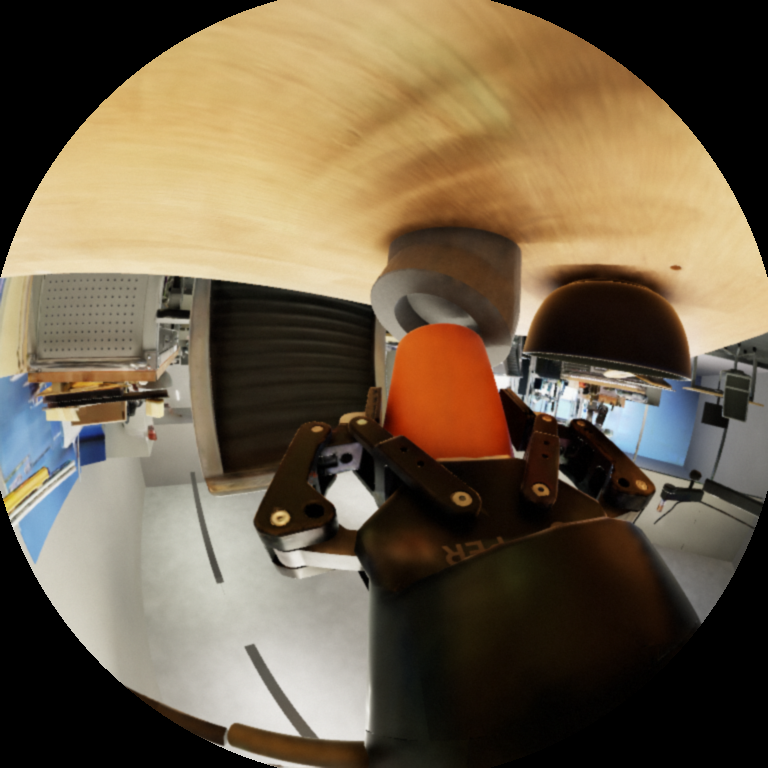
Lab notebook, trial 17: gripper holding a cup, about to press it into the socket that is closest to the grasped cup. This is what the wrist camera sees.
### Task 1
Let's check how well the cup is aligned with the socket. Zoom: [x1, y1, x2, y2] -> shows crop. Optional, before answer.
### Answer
[280, 200, 570, 490]
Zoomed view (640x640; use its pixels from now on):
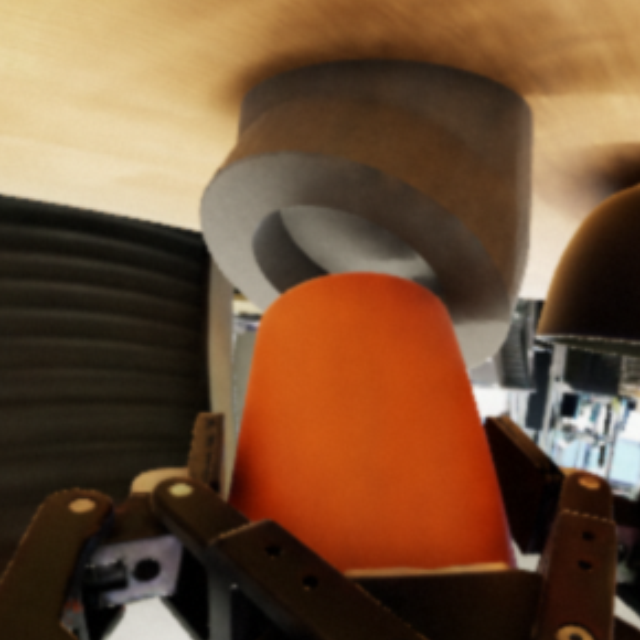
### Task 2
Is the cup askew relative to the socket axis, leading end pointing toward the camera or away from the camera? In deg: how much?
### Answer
Away, 7°
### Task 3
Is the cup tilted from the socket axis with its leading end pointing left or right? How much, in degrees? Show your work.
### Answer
Leading end at (353, 323)
50 mm back along its center line: (363, 486)
If it were straight, that would be at (281, 472)
The difference has a component of 78.1 px right
At about 3.76 px/mm, that's 78.1 / 3.76 = 20.8 mm
Its tail end leans asin(20.8 / 50) = 25° that way, so its leading end points left
=> Left, 25°
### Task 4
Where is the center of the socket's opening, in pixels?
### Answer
(346, 281)
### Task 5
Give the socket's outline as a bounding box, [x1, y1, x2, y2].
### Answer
[252, 206, 446, 344]
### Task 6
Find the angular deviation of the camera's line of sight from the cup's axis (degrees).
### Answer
58°
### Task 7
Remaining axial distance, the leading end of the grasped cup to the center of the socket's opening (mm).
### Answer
14.4 mm
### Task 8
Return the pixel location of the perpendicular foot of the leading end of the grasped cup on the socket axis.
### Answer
(328, 317)
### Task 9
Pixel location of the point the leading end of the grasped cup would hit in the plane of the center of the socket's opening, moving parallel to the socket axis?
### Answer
(370, 286)
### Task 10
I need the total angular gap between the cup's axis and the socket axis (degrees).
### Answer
26°
